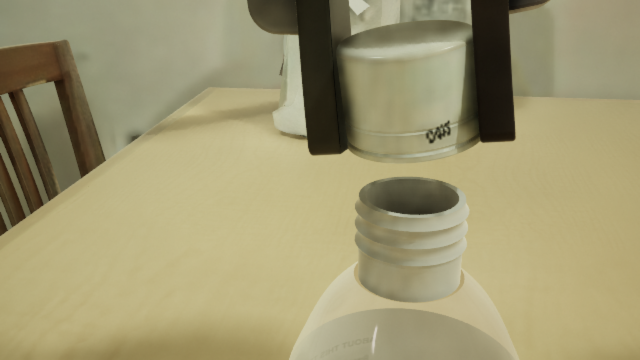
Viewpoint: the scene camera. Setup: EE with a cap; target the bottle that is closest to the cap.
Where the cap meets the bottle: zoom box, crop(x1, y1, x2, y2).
crop(280, 0, 560, 280)
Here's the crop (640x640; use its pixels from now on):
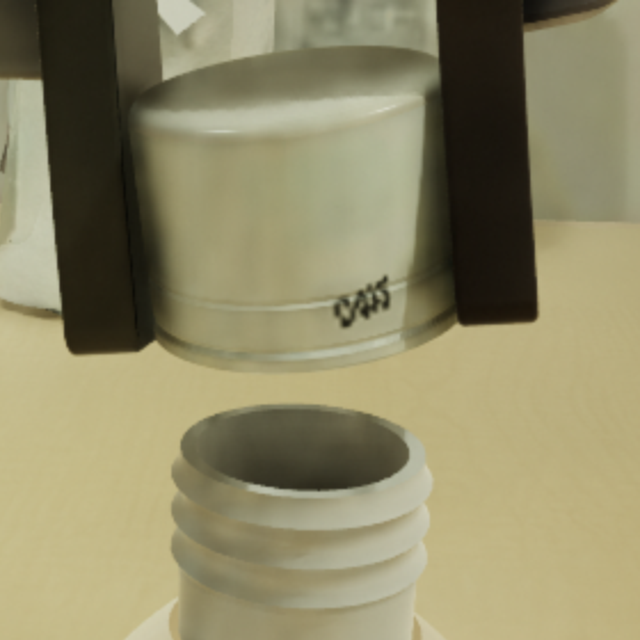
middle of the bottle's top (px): (301, 447)
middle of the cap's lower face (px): (308, 309)
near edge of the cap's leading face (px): (307, 374)
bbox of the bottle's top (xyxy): [179, 403, 427, 498]
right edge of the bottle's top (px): (427, 453)
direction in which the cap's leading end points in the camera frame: [0.15, 0.90, 0.41]
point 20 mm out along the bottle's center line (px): (310, 258)
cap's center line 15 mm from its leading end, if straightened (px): (315, 163)
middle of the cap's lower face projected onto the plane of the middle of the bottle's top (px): (303, 435)
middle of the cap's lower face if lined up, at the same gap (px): (307, 319)

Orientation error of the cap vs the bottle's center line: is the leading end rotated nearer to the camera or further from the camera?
further

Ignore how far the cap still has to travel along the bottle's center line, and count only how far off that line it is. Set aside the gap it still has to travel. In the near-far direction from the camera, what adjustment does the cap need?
Move it nearer the camera.

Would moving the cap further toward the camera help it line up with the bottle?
Yes

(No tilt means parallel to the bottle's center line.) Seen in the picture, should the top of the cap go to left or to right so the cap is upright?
right

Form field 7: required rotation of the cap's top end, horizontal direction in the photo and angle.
Right, 8°
